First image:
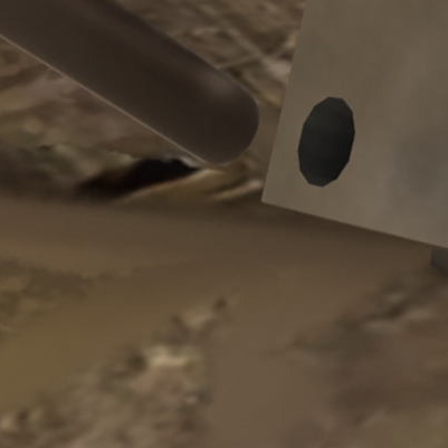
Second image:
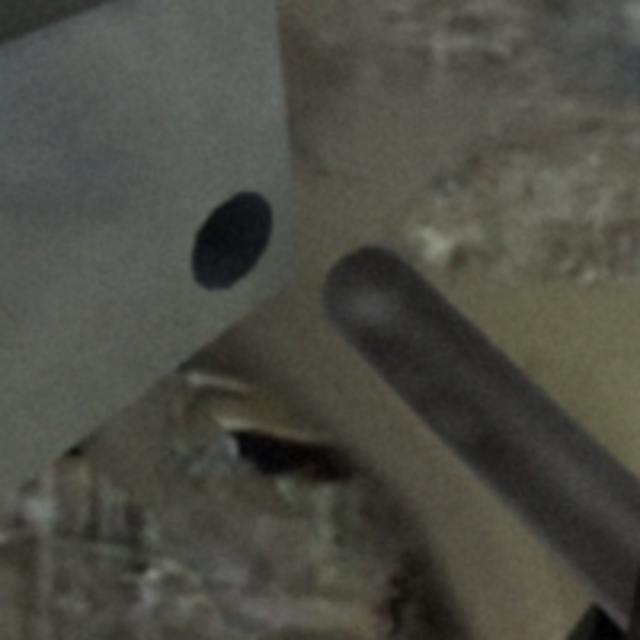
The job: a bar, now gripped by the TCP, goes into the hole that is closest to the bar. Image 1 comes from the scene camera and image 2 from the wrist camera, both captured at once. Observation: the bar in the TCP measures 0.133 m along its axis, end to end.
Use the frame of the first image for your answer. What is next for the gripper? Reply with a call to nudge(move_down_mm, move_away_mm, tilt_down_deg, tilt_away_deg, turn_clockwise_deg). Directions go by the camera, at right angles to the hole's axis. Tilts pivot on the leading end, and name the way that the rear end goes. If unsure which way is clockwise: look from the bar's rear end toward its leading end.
nudge(-2.8, 1.6, 14, -5, 0)
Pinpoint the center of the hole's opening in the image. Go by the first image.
(325, 141)
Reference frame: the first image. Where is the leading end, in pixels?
(246, 138)
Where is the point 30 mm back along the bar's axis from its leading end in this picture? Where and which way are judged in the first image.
(72, 31)
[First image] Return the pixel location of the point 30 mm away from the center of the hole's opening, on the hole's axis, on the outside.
(163, 93)
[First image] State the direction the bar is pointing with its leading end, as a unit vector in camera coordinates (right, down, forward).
[0.68, 0.33, 0.66]
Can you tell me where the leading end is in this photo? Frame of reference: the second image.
(345, 271)
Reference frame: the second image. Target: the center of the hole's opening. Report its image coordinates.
(233, 241)
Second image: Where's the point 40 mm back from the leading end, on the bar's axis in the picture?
(573, 488)
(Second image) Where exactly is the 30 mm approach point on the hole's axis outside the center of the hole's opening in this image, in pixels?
(425, 342)
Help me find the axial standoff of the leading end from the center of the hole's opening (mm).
15.7 mm
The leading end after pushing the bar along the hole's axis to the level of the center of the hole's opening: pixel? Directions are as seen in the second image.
(248, 222)
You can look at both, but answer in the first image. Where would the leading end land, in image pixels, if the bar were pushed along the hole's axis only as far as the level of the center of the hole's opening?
(327, 161)
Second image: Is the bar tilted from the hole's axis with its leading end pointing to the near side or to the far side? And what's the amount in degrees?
Far side, 6°
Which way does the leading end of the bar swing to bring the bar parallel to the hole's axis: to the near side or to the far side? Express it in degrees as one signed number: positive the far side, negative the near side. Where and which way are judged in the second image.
-6
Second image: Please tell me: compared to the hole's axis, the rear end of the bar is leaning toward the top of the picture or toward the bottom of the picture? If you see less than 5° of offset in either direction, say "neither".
Down
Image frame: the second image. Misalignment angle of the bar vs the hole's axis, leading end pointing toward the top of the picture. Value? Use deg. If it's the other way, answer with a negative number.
14
